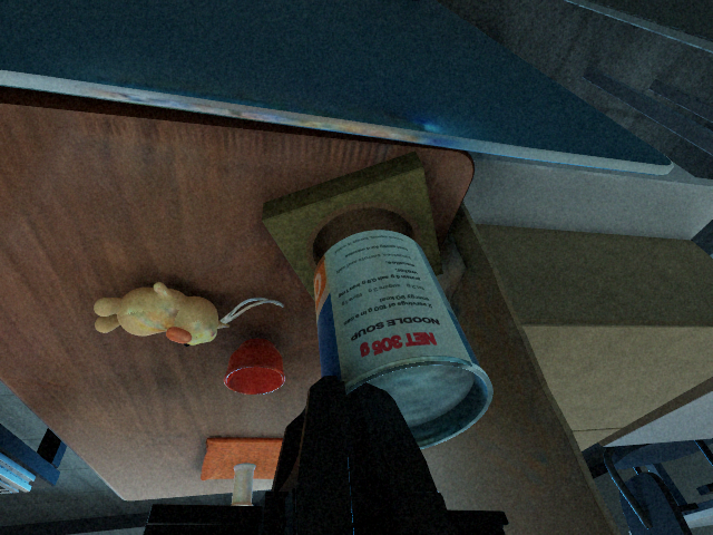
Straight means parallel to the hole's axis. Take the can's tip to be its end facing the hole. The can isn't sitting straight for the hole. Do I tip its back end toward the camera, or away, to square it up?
Away
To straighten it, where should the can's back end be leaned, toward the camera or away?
It should be leaned away from the camera.
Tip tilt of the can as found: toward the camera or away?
As found, the tip is tilted 6° away from the camera.
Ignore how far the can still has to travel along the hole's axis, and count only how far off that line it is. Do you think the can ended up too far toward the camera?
Yes
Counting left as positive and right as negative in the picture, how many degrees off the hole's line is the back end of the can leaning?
-2°
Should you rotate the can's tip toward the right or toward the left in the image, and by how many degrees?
Toward the right, 2°
